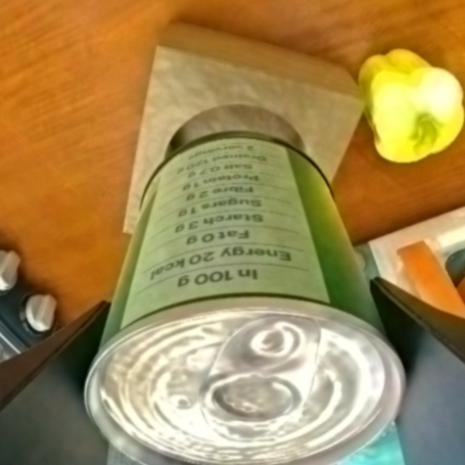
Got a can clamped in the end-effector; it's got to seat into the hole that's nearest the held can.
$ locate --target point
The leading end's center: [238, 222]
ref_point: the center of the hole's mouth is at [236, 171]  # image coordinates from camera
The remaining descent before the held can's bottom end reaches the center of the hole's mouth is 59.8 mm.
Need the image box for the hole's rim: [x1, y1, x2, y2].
[163, 104, 308, 227]

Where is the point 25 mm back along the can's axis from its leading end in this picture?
[239, 266]

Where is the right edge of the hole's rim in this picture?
[308, 168]

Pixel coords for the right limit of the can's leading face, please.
[334, 217]

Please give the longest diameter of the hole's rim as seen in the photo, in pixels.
145

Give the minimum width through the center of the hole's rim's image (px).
123

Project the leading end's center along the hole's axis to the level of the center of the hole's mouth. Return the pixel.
[234, 140]

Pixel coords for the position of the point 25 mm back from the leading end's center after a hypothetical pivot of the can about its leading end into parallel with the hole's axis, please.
[240, 273]

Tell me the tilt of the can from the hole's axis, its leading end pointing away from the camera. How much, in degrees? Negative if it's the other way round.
+7

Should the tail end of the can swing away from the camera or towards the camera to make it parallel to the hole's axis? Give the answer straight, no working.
Away

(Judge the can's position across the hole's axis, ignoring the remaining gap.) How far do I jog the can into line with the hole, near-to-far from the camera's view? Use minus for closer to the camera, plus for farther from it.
+17.0 mm

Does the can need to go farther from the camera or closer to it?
Farther from the camera, by 17.0 mm.
